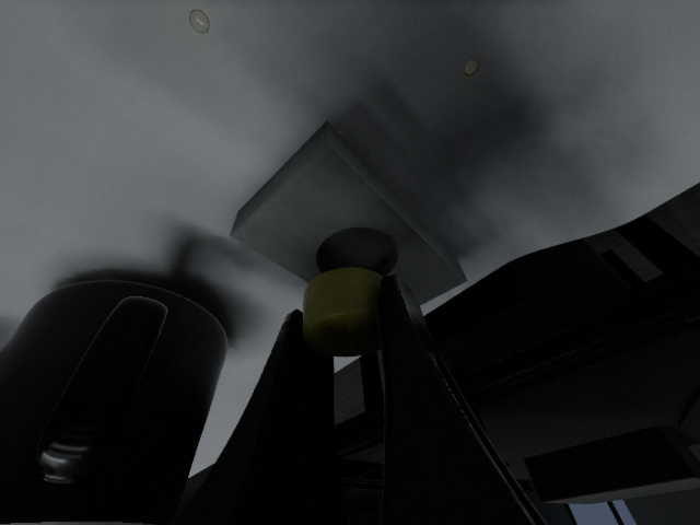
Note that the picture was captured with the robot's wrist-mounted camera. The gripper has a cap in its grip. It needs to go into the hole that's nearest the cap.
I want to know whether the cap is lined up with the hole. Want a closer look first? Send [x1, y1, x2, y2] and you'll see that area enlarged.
[220, 170, 420, 370]
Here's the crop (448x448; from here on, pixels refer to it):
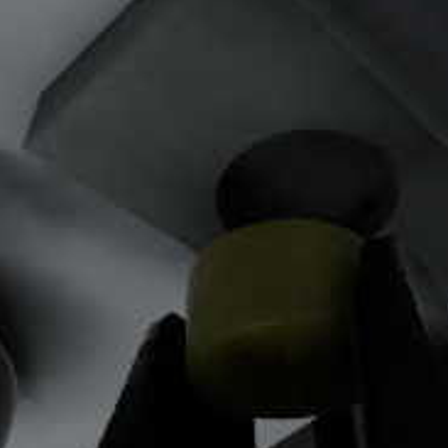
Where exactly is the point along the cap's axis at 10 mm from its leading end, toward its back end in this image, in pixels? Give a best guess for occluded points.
(289, 337)
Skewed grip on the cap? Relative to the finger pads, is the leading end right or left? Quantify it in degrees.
1° left
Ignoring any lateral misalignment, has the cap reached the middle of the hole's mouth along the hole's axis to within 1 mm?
No
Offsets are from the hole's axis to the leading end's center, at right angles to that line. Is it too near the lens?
Yes
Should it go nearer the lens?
No
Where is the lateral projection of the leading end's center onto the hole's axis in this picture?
(318, 292)
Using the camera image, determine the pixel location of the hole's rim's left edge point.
(215, 210)
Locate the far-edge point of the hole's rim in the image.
(312, 260)
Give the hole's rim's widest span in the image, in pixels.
185
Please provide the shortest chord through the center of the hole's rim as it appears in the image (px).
131
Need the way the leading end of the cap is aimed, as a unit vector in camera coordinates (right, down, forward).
[-0.06, -0.73, 0.68]
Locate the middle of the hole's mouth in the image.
(307, 201)
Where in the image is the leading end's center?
(285, 283)
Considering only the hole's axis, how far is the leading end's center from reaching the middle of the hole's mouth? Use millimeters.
21 mm
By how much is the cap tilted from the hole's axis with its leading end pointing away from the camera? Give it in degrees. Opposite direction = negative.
-1
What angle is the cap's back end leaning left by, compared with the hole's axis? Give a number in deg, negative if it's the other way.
0
